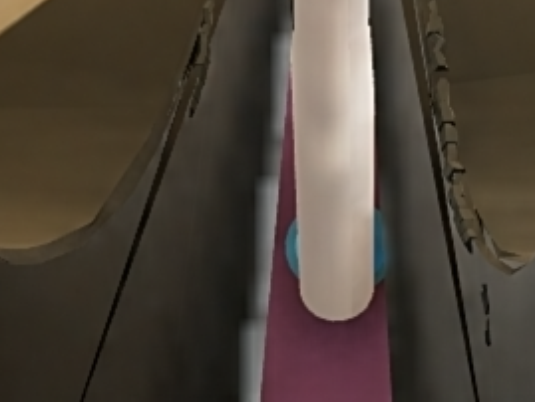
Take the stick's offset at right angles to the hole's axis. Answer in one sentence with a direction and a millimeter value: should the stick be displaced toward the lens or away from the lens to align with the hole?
It should be displaced 6.2 mm away from the lens.

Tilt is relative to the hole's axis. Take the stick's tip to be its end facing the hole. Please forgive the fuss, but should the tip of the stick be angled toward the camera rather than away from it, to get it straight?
No
